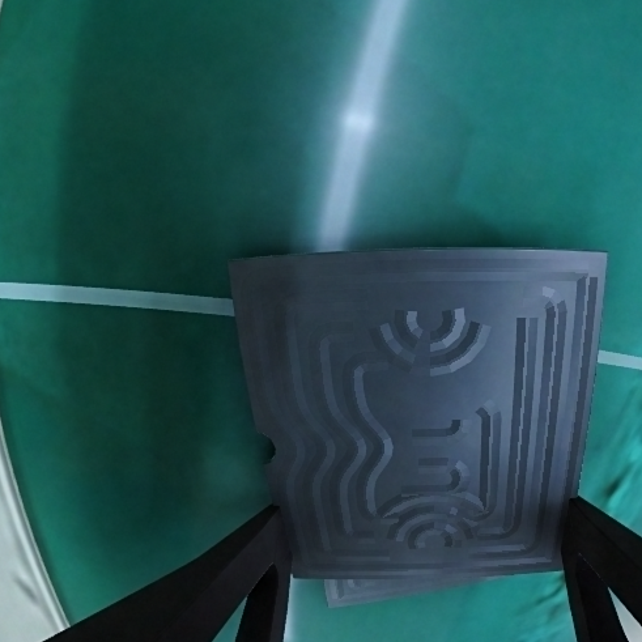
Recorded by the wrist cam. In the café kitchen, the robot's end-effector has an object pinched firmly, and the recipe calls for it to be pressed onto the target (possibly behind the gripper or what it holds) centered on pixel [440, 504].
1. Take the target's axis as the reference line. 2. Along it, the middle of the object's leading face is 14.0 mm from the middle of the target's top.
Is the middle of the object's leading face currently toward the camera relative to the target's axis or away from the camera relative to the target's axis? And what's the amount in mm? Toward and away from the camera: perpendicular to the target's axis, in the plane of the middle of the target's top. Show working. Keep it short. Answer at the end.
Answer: Leading end at (422, 441), target at (440, 504)
Gap along the axis ≈ 14.0 mm
Pushed straight on, it lands at (407, 406)
Its miss has a component of 103.5 px toward the camera
Scale that way ≈ 3.02 px/mm
Offset = 103.5 / 3.02 = 34.3 mm
Answer: Toward, 34.3 mm

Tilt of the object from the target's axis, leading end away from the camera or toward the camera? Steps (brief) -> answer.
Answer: Leading end at (422, 441)
10 mm back along its center line: (422, 468)
If it were straight, that would be at (435, 471)
The difference has a component of 5.9 px toward the camera
At about 3.88 px/mm, that's 5.9 / 3.88 = 1.5 mm
Its rear end leans asin(1.5 / 10) = 9° that way, so its leading end points away from the camera
Answer: Away

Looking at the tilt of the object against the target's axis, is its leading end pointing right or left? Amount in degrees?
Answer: Right, 12°

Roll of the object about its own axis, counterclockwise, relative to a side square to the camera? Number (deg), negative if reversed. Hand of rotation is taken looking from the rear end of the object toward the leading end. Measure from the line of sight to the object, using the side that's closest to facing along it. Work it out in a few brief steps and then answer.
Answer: Across its leading end, its midline runs from (261, 444) to (584, 435)
Square to the camera, that would run from (261, 440) to (583, 438)
So it's rolled about 1° counterclockwise
Answer: +1

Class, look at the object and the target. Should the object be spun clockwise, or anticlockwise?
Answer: clockwise

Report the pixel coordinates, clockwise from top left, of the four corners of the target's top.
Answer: (294, 388), (583, 364), (531, 572), (327, 609)

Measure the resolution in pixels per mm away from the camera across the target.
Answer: 2.5

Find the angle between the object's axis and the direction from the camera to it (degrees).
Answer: 32°
